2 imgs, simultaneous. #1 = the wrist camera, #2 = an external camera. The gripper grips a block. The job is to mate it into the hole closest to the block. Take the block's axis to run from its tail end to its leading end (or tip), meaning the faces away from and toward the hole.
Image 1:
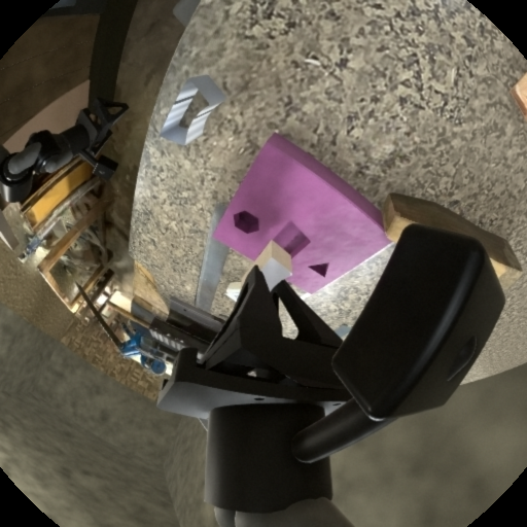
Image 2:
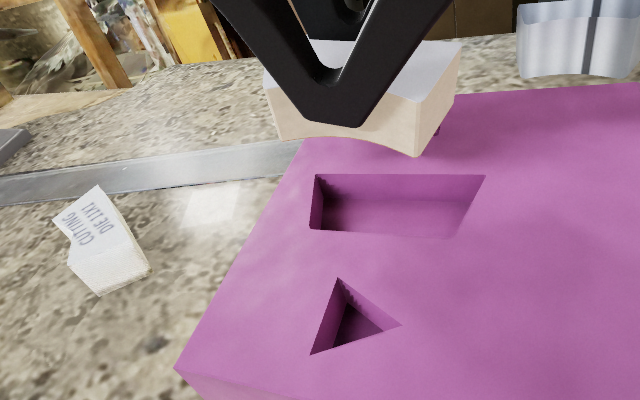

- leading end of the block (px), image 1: [266, 265]
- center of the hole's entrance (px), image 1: [285, 246]
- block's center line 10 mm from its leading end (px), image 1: [266, 275]
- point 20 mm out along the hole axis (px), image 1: [279, 264]
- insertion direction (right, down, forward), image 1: [0.27, -0.73, 0.62]
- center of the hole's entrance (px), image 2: [385, 201]
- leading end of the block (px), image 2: [355, 120]
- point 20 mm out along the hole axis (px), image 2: [372, 144]
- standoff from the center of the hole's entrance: 22 mm
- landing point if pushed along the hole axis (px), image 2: [370, 183]
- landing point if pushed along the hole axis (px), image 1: [274, 245]
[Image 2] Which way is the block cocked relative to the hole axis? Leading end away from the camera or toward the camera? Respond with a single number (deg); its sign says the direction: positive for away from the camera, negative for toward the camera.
+13.9
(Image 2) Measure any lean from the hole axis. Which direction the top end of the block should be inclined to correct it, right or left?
It should be inclined to the left.
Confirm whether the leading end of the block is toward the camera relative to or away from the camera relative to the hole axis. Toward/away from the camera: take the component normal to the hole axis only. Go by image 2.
away
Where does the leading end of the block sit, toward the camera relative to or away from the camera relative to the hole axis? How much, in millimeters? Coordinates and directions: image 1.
3 mm away
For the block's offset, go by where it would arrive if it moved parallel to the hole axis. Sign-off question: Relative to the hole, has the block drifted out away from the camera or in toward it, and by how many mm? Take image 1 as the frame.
Out away from the camera, 3 mm
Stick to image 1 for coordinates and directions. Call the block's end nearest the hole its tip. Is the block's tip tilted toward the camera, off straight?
No.
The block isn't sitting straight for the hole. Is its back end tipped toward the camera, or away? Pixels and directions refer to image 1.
Toward
